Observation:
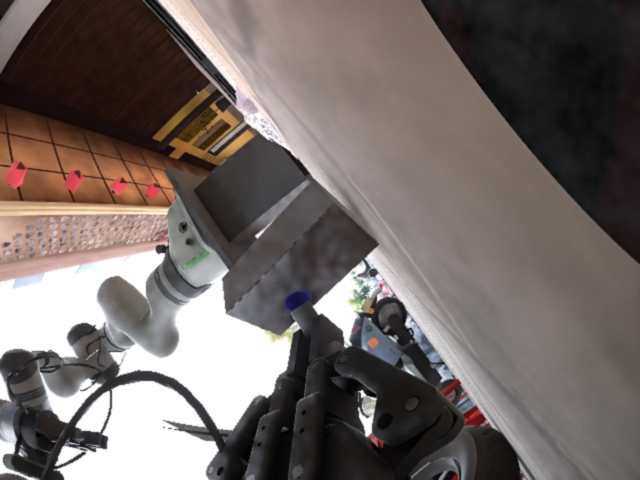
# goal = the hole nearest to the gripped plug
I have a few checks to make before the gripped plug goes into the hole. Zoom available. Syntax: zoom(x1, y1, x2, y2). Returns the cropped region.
zoom(250, 250, 350, 350)
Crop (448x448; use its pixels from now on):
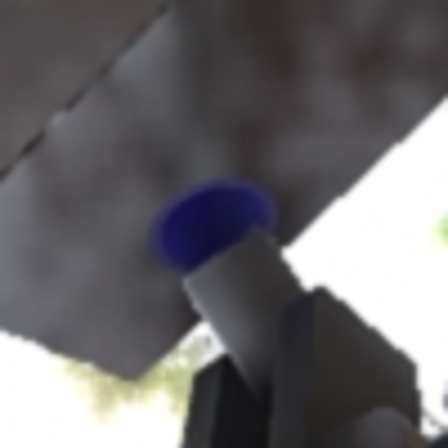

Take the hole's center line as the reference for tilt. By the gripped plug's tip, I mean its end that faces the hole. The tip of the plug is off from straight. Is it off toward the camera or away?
toward

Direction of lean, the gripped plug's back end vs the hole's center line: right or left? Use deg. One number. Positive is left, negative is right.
-10.9

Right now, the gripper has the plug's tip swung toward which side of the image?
Left

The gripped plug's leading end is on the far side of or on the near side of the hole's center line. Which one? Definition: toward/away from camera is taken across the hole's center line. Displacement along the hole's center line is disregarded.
Far side

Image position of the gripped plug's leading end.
(221, 249)

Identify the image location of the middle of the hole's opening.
(214, 227)

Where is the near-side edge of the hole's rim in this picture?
(200, 191)

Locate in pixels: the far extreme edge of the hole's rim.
(227, 261)

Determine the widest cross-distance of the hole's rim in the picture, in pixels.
112

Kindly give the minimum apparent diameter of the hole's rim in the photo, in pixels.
75

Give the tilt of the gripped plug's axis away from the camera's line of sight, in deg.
82.3

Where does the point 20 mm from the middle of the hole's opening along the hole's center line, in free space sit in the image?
(254, 330)

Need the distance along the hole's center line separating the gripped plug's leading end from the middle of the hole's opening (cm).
0.30

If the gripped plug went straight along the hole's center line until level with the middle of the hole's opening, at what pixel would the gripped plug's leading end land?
(215, 235)

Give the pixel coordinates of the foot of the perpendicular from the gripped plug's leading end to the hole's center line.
(219, 242)
